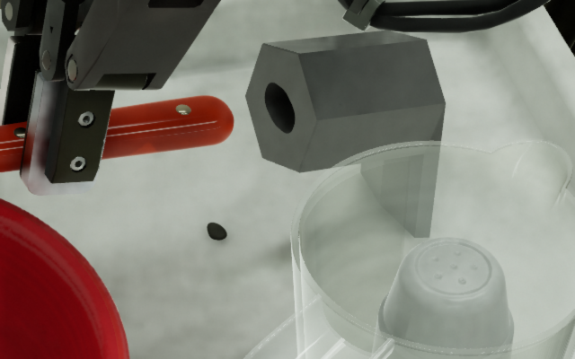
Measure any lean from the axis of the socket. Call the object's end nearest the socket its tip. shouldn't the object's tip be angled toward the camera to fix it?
no
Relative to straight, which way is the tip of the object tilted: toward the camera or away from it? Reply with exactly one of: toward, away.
toward
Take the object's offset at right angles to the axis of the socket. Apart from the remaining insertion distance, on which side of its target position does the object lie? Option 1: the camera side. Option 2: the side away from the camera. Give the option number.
1
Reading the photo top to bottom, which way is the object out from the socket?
Toward the bottom
